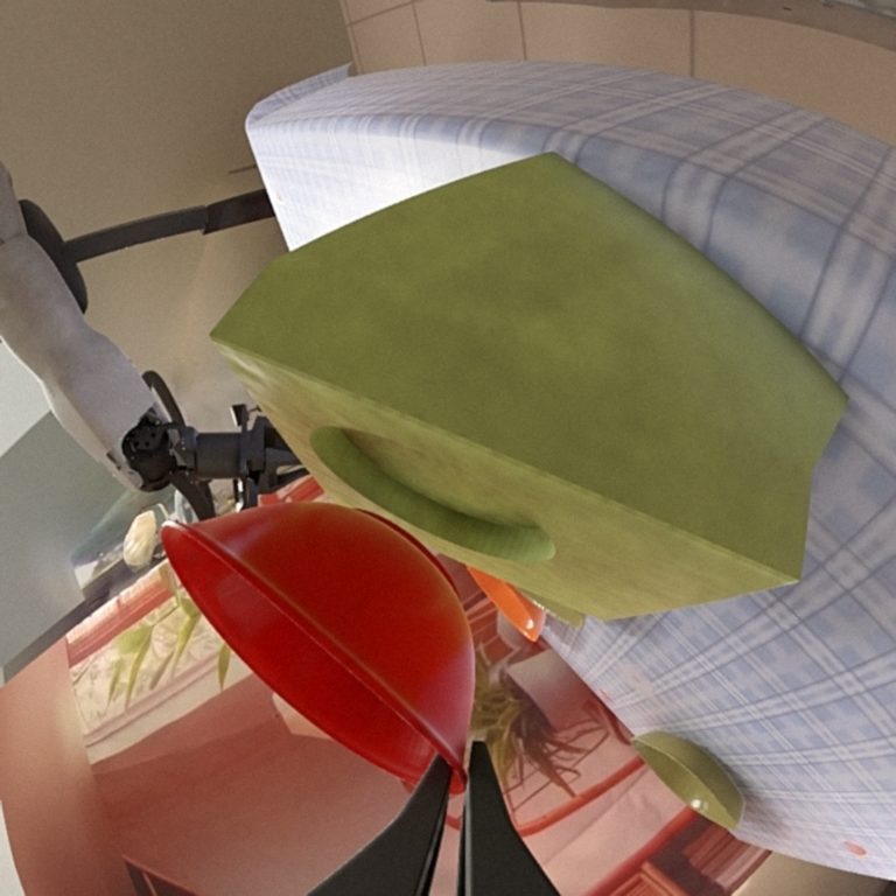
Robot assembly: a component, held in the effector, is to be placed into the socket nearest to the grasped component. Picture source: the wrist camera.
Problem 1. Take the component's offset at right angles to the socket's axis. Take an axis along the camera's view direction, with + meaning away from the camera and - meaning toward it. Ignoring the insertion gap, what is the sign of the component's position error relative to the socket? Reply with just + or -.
+
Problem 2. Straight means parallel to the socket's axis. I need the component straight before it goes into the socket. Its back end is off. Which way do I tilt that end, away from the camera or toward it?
Away from the camera.
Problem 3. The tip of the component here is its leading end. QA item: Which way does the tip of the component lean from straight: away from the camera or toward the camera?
The tip leans 25° away from the camera.
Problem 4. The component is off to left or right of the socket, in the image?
Left
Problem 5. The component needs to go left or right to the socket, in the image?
Right
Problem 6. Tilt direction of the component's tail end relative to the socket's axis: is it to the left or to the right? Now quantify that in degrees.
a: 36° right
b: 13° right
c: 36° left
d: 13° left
d
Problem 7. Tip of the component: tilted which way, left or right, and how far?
13° to the right
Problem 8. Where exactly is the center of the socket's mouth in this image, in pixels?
(426, 504)
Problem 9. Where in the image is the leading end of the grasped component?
(389, 574)
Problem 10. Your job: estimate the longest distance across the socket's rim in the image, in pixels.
271 px
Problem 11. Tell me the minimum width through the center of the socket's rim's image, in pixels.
70 px
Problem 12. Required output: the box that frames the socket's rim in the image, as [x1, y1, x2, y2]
[309, 426, 555, 562]
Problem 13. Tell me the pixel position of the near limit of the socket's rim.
(447, 464)
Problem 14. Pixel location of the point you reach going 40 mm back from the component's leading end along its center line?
(310, 662)
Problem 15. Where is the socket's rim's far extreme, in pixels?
(415, 526)
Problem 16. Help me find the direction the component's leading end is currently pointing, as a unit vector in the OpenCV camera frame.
[0.51, -0.50, 0.70]
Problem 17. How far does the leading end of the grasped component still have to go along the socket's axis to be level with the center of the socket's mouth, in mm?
21.8 mm
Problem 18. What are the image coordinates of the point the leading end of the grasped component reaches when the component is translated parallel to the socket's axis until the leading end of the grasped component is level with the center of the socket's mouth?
(418, 516)
